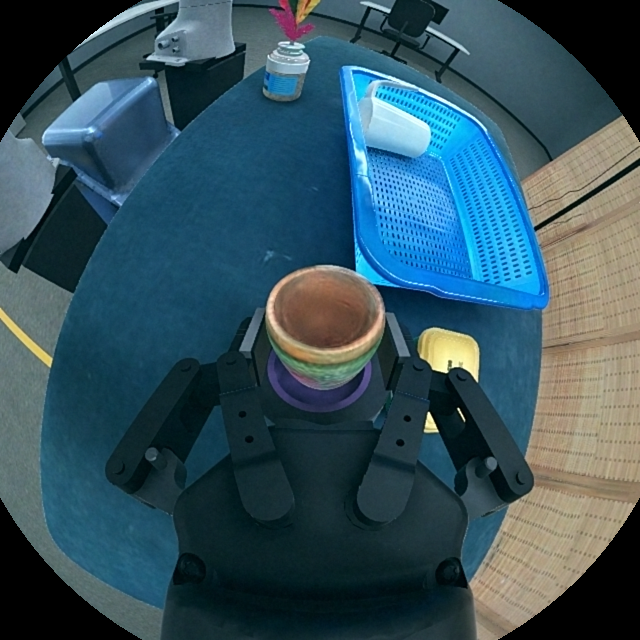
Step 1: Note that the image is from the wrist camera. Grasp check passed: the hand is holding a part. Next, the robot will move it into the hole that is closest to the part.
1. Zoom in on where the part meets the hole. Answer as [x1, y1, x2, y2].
[190, 240, 410, 460]
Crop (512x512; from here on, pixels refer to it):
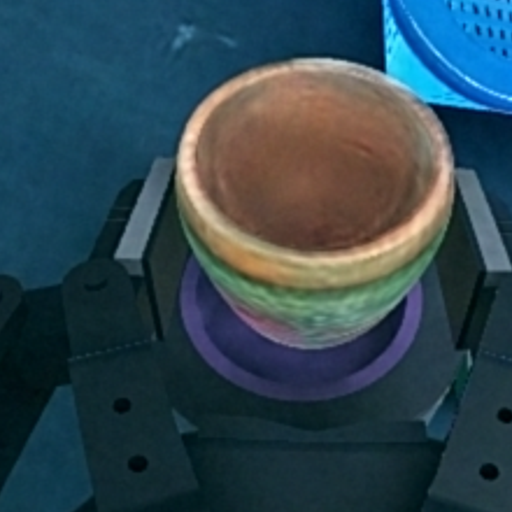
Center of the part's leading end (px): (311, 275)
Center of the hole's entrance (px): (301, 288)
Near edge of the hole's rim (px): (295, 385)
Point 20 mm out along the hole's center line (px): (303, 245)
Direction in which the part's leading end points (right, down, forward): [-0.01, 0.62, 0.78]
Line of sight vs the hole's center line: 33°
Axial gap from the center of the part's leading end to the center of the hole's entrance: 7 mm
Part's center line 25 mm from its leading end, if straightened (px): (314, 216)
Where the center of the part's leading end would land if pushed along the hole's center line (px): (310, 289)
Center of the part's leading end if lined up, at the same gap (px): (302, 273)
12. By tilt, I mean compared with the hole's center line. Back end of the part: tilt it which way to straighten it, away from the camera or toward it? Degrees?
Away from the camera, 5°
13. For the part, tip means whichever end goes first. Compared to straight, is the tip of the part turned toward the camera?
No
